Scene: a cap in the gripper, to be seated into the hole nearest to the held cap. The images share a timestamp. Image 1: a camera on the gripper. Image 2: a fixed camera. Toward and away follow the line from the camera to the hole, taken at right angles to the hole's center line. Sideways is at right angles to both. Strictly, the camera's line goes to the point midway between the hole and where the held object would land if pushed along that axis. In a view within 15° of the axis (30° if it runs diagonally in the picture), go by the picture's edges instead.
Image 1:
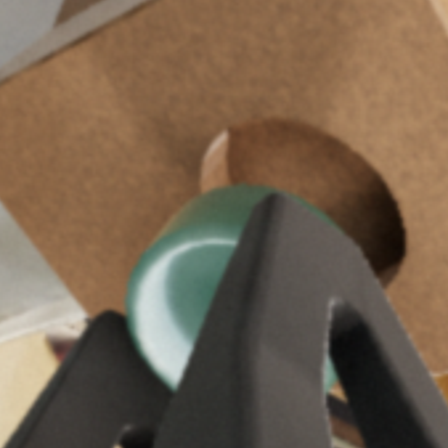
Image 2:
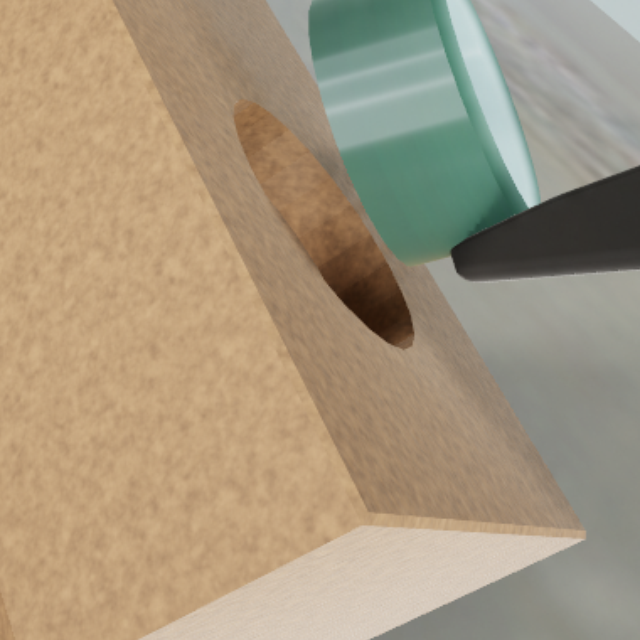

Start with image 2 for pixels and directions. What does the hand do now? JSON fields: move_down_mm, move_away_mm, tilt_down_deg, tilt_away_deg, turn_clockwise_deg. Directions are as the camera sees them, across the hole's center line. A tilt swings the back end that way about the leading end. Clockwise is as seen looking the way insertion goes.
{"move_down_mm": 5.0, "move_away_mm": 1.2, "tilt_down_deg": -15, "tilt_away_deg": 4, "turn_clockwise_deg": 0}
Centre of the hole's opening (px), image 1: (299,217)
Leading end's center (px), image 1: (259,283)
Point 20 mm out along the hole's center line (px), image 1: (226,312)
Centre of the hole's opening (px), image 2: (324,218)
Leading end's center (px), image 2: (368,129)
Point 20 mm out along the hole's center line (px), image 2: (500,105)
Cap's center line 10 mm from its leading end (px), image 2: (471,94)
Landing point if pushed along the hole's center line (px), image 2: (293,179)
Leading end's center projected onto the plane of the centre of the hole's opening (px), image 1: (289,243)
